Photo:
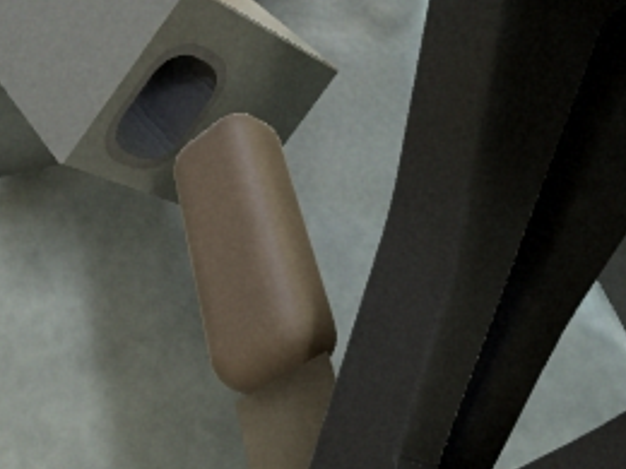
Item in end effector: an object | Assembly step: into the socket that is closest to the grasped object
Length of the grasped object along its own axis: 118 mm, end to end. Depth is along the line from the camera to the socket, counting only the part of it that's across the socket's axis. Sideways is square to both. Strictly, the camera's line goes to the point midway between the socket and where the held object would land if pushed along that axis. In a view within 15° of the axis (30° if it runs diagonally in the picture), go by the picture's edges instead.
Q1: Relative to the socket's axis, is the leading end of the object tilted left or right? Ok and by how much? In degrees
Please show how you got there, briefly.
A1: Leading end at (221, 136)
30 mm back along its center line: (274, 352)
If it were straight, that would be at (376, 295)
The difference has a component of 114.0 px left
At about 9.4 px/mm, that's 114.0 / 9.4 = 12.1 mm
Its tail end leans asin(12.1 / 30) = 24° that way, so its leading end points right
=> 24° right
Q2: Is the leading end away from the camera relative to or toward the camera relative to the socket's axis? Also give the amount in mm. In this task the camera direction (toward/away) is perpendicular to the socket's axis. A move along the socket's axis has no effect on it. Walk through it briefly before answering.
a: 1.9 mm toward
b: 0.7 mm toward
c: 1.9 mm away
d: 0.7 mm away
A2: Leading end at (221, 136), socket at (167, 107)
Gap along the axis ≈ 8.4 mm
Pushed straight in, it lands at (187, 101)
Its miss has a component of 9.4 px away from the camera
Scale that way ≈ 4.96 px/mm
Offset = 9.4 / 4.96 = 1.9 mm
=> c
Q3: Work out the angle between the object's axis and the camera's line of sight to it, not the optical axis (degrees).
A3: 51
